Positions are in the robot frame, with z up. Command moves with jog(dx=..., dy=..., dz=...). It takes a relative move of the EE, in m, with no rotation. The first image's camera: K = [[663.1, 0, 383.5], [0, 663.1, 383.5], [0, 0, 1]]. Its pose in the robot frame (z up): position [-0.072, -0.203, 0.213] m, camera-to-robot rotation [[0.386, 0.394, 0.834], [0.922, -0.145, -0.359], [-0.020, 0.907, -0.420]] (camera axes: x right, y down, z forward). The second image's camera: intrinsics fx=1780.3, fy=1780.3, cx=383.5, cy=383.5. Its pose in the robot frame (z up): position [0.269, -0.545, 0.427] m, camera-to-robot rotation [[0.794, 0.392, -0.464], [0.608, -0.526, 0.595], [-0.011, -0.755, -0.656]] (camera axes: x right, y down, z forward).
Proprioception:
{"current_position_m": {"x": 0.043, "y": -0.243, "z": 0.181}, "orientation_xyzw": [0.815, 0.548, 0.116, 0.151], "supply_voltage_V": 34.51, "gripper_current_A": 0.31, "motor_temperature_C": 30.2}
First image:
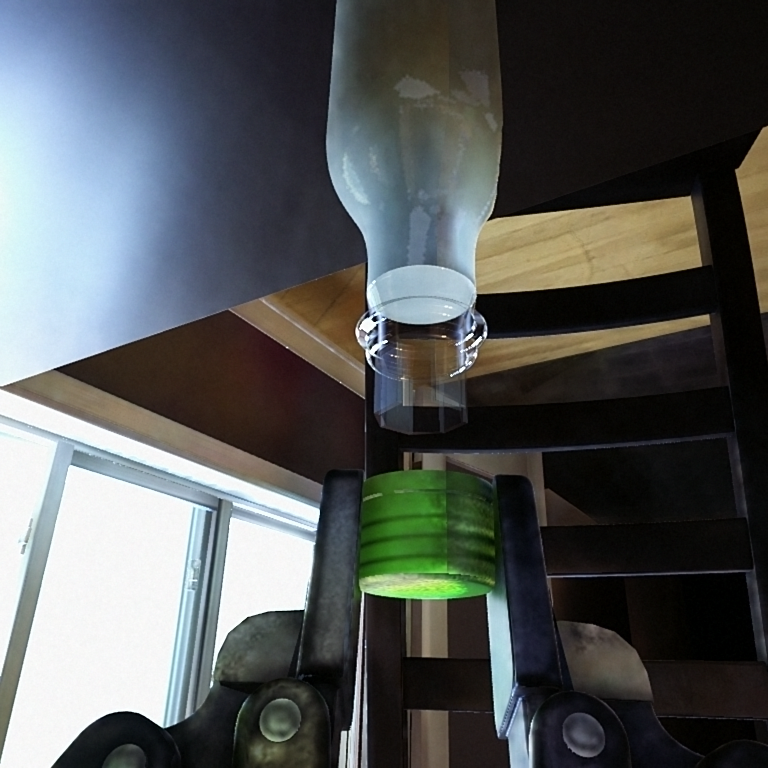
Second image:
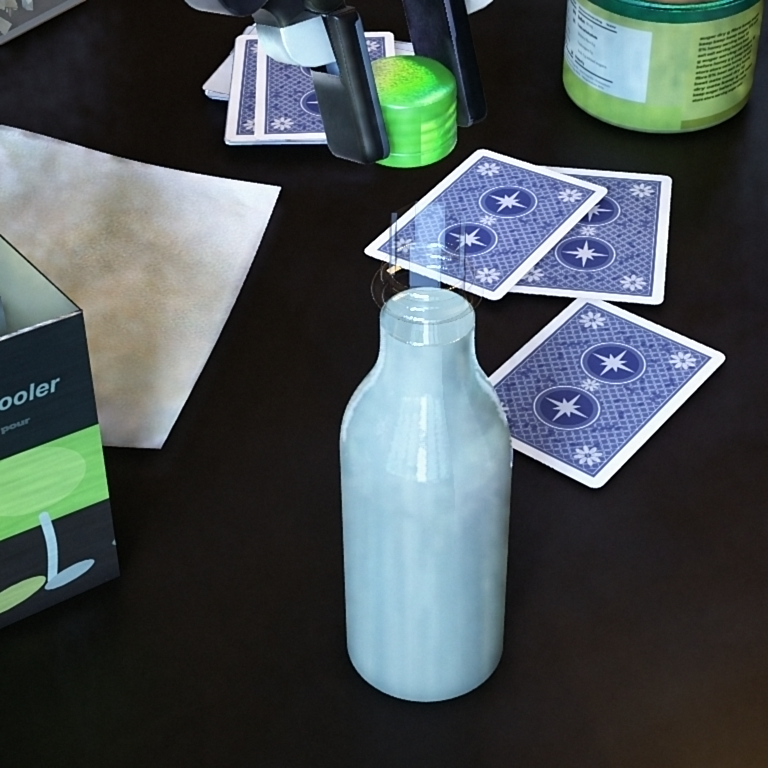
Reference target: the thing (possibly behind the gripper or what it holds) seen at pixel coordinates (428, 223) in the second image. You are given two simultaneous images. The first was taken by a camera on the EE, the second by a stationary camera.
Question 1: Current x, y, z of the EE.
{"x": 0.043, "y": -0.243, "z": 0.181}
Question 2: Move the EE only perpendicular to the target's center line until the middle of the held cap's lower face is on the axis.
jog(dx=0.010, dy=-0.004, dz=0.000)
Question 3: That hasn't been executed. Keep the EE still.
jog(dx=0.000, dy=0.000, dz=0.000)
